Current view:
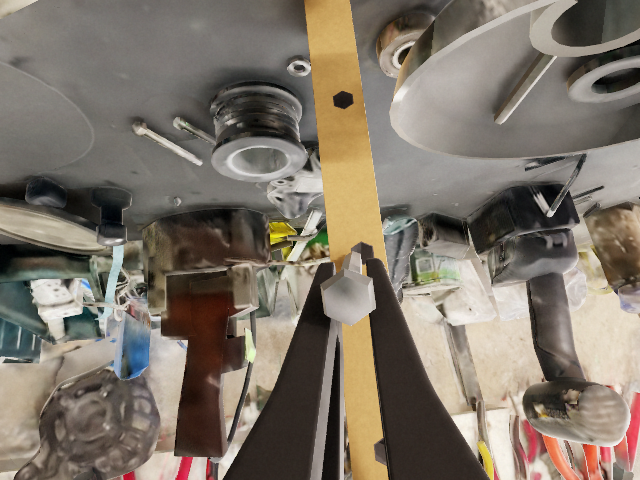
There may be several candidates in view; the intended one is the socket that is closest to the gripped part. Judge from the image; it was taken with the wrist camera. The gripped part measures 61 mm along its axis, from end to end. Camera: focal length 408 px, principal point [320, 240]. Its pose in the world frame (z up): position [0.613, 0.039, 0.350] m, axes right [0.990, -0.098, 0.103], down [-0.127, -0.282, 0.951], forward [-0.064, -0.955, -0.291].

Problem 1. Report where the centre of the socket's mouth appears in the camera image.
[362, 253]
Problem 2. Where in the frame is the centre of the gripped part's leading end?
[353, 259]
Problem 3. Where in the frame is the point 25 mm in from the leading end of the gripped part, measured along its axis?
[351, 270]
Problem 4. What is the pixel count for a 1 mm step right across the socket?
3.2
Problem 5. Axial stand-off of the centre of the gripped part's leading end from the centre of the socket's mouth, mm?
Hard to tell from nearly end-on: roughly 0 to 10 mm. A side view would help.
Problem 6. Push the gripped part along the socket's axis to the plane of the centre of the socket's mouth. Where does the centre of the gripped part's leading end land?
[353, 260]
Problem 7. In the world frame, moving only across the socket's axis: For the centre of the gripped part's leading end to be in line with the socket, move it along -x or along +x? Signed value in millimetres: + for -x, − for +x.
-3
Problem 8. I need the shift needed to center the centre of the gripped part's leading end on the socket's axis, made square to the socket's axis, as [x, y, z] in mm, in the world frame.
[3.1, 0.0, -1.9]
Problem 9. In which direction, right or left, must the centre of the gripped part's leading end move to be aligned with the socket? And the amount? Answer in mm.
3 mm right
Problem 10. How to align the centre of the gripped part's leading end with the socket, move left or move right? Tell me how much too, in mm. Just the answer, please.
3 mm right
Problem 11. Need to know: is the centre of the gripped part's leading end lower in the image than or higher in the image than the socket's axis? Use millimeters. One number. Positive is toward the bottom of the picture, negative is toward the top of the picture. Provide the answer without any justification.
2
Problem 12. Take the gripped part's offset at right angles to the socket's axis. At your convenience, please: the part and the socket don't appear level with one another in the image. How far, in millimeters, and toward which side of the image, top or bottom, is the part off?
Toward the bottom, 2 mm
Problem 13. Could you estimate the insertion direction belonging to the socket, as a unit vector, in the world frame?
[0.00, -1.00, 0.00]
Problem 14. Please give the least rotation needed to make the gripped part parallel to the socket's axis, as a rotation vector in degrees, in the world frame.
[-20, 0, -2]
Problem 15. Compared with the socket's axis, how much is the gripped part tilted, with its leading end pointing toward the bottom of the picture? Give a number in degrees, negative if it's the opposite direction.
-20
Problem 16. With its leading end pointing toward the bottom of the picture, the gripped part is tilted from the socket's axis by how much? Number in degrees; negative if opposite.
-20
